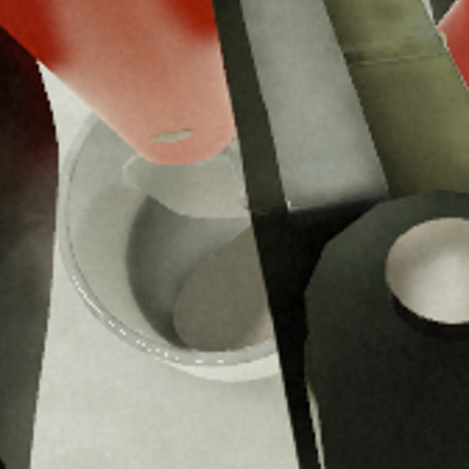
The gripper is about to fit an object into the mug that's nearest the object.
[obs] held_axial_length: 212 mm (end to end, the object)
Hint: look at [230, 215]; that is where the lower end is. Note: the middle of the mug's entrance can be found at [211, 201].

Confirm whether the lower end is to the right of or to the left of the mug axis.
right
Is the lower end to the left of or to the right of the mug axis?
right
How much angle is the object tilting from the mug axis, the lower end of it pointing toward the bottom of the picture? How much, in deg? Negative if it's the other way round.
-5.6
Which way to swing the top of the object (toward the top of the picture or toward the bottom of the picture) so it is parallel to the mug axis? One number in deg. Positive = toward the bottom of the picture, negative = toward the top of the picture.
-5.6
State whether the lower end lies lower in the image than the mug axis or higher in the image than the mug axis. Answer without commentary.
lower
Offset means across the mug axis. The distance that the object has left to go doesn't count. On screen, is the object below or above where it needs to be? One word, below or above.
below
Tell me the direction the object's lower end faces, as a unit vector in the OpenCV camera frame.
[0.06, 0.22, 0.97]
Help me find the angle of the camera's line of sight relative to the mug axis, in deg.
13.2
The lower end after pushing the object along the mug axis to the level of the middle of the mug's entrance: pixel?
[231, 217]
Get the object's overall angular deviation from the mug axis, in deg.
5.6
